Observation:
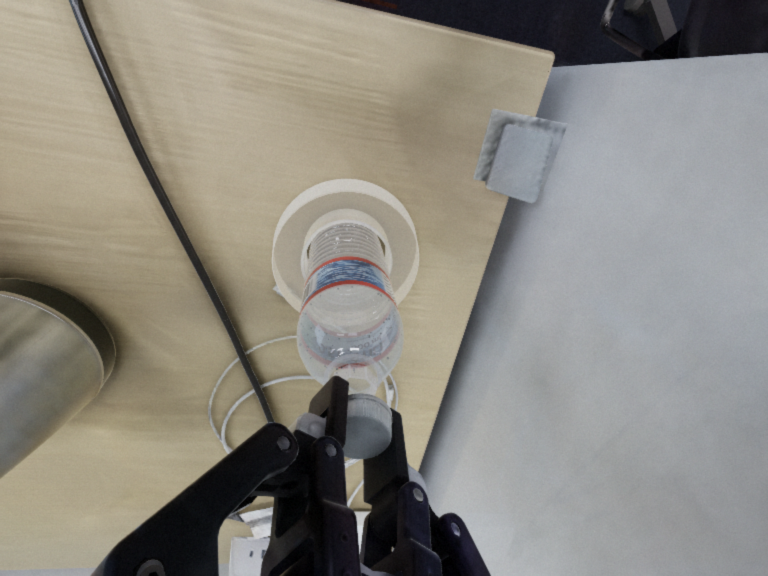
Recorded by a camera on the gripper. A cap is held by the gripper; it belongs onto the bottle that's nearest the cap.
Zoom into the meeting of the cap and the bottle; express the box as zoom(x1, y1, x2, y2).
zoom(290, 320, 430, 460)
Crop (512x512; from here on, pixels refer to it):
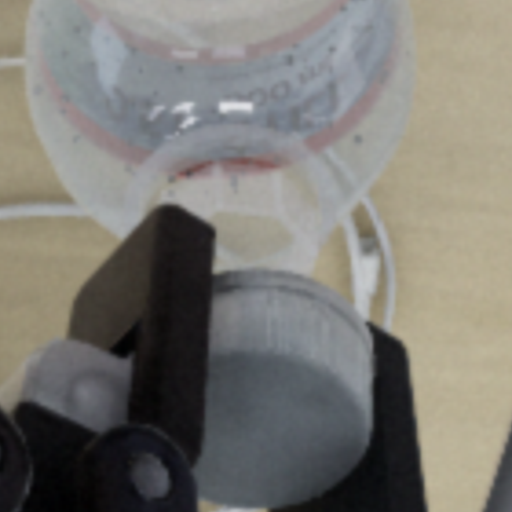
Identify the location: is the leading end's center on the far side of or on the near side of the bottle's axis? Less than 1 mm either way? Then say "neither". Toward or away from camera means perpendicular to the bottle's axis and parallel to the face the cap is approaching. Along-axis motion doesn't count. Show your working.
Leading end at [257, 353], bottle at [233, 267]
Gap along the axis ≈ 18.3 mm
Pushed straight on, it lands at [249, 248]
Its miss has a component of 17.1 px to the near side
Scale that way ≈ 5.49 px/mm
Offset = 17.1 / 5.49 = 3.1 mm
Answer: Near side
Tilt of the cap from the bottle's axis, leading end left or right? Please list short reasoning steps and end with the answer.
Leading end at [257, 353]
10 mm back along its center line: [254, 419]
If it were straight, that would be at [261, 420]
The difference has a component of 7.2 px left
At about 8.57 px/mm, that's 7.2 / 8.57 = 0.8 mm
Its tail end leans asin(0.8 / 10) = 5° that way, so its leading end points right
Answer: Right
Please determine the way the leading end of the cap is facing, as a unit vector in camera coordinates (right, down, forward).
[-0.03, -0.47, 0.88]
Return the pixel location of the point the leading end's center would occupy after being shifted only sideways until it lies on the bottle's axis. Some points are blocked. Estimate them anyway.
[239, 373]
